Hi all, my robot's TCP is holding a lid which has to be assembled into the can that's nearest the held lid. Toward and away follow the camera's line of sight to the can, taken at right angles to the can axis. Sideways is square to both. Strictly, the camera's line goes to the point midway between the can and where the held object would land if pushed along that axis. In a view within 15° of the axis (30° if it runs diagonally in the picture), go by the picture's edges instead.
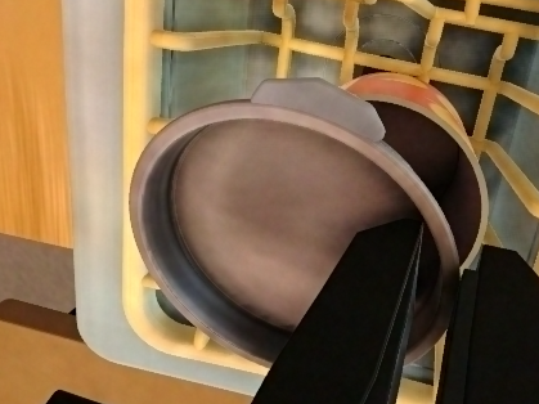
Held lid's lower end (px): [300, 236]
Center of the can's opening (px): [368, 209]
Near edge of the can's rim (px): [415, 109]
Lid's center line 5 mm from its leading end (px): [291, 252]
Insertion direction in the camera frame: [0.12, -0.29, 0.95]
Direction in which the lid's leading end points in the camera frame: [0.22, -0.45, 0.87]
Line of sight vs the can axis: 25 degrees
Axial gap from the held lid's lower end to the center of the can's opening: 30 mm
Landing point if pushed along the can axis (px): [331, 185]
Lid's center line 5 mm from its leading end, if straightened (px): [293, 248]
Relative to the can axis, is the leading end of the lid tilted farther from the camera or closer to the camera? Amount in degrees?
Closer, 12 degrees
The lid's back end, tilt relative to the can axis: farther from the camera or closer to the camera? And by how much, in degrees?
Farther, 12 degrees
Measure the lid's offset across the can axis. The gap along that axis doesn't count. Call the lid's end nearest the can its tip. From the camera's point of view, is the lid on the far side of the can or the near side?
The near side
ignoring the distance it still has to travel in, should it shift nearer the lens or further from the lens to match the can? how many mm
further from the lens, 2 mm
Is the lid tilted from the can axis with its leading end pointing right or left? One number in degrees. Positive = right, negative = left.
1
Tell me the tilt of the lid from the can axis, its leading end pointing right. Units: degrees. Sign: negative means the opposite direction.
1
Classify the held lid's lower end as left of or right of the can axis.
Left
